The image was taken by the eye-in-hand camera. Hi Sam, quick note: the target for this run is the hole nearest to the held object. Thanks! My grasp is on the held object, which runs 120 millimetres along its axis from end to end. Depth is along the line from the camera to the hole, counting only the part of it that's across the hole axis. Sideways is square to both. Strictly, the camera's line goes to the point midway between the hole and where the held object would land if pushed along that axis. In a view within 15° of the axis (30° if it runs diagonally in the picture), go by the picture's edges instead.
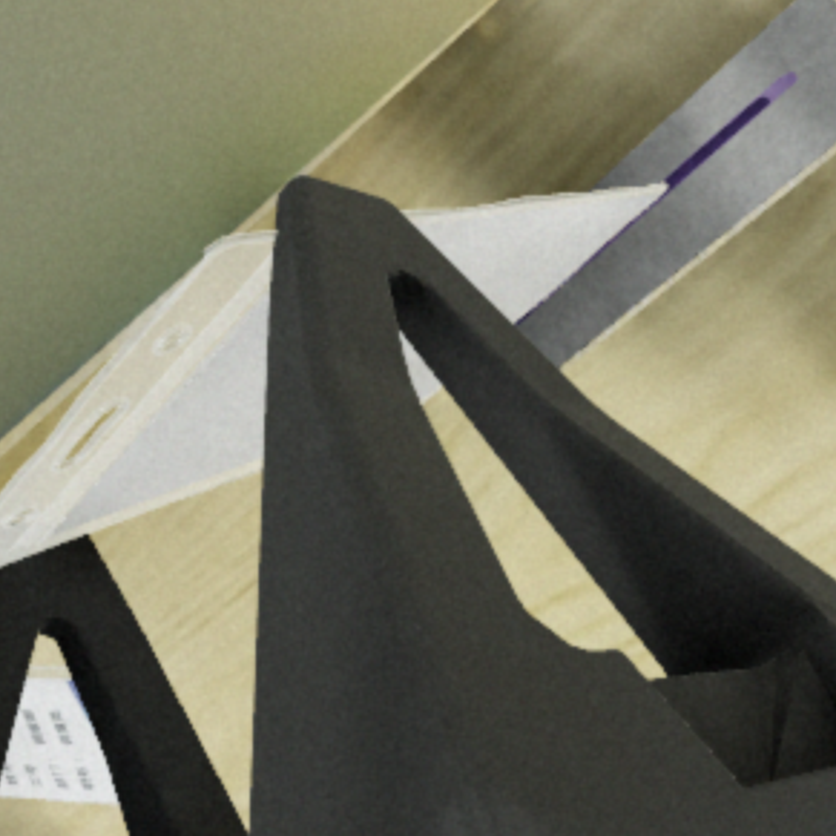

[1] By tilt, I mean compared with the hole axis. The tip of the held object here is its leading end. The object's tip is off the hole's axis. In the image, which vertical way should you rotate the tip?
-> Up
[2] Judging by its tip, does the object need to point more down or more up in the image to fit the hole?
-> up
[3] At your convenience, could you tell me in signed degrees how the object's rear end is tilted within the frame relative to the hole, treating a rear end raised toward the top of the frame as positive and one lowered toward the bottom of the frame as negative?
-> +6°
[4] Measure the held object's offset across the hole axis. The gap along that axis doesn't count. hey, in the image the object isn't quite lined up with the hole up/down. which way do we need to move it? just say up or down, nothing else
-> up
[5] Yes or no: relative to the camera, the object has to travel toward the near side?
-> Yes
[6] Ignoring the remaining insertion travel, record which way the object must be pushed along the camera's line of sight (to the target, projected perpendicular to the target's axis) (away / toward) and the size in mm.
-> Toward, 14.6 mm
